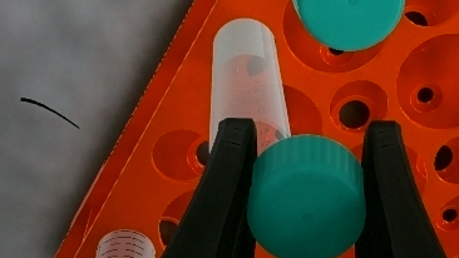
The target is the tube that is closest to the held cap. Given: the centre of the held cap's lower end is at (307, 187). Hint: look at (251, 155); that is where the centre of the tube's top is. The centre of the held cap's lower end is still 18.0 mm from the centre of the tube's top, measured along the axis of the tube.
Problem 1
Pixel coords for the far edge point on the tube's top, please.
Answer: (256, 191)
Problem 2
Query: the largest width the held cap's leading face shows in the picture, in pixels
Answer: 118
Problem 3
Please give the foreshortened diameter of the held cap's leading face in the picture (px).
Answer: 103
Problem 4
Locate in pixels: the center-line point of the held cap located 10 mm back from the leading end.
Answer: (306, 215)
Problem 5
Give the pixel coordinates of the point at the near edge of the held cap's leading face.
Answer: (301, 133)
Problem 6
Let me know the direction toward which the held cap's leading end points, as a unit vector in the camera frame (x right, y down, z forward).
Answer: [-0.03, -0.43, 0.90]
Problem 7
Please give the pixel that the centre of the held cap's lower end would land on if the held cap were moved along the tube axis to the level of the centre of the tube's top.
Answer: (298, 142)
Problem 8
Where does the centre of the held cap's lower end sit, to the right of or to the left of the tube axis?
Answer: Right
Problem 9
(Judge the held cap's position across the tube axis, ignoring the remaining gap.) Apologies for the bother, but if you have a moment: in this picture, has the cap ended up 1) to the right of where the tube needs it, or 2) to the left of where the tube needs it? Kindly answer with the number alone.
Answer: 1
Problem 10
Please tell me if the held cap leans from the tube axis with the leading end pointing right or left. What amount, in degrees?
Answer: 6° right
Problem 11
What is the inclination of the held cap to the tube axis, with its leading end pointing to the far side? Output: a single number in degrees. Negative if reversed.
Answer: 2
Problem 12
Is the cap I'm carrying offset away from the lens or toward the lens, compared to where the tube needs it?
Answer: It's offset toward the lens.
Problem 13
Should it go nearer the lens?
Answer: No
